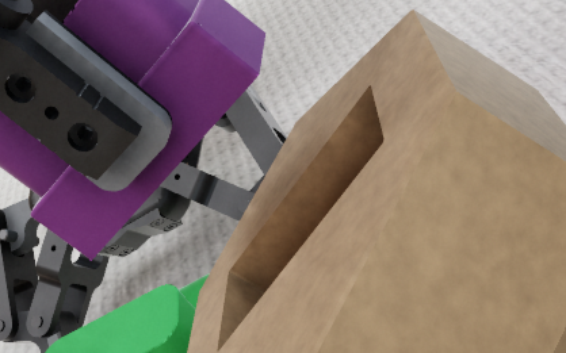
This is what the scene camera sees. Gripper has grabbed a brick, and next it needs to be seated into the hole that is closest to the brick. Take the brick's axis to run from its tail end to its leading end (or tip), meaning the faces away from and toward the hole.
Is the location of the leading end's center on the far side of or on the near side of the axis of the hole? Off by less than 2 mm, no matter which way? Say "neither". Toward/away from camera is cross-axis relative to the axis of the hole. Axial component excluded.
neither
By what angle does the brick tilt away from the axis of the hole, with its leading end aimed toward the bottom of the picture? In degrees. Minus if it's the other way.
6
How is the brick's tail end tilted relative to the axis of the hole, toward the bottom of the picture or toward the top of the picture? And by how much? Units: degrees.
6 degrees up
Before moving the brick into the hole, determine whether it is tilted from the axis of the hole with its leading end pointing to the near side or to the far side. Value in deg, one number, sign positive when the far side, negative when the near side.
3
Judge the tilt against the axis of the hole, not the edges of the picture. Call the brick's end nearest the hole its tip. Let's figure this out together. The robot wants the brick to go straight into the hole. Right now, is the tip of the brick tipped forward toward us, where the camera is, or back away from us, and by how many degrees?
Back away from us, 3 degrees.
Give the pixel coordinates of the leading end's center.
(179, 144)
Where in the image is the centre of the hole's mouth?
(295, 215)
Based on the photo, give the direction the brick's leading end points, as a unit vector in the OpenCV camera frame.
[0.78, 0.61, 0.14]
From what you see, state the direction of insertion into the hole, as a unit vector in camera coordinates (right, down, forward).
[0.85, 0.52, 0.10]
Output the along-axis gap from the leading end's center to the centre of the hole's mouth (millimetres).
33.5
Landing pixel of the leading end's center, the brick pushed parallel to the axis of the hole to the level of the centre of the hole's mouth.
(295, 215)
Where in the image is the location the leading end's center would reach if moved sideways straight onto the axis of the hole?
(179, 145)
